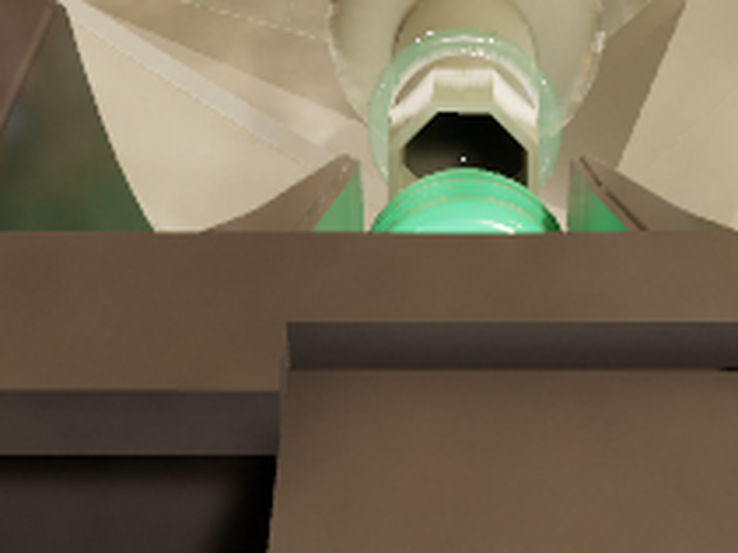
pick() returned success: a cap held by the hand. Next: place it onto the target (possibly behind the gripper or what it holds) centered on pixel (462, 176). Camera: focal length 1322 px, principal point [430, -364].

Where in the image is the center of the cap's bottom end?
[466, 285]
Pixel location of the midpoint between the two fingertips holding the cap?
[457, 186]
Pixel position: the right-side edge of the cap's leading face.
[576, 287]
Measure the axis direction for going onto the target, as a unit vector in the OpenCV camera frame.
[0.03, 0.01, 1.00]
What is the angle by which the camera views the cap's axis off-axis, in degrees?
16°
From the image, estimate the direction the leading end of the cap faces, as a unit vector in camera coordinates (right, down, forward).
[0.01, 0.18, 0.98]
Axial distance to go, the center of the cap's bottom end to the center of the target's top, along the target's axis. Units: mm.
10.9 mm
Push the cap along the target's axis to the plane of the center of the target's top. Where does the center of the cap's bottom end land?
[466, 242]
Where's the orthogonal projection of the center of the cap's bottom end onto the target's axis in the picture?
[462, 214]
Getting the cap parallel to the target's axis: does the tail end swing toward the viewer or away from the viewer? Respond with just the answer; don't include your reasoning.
Away
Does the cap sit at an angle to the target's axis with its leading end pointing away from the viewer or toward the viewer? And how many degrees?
Away, 10°
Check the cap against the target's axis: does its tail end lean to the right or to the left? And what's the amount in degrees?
Right, 1°
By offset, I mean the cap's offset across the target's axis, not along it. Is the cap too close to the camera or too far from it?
Too far
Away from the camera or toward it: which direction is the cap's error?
Away from the camera.
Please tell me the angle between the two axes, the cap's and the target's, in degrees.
10°
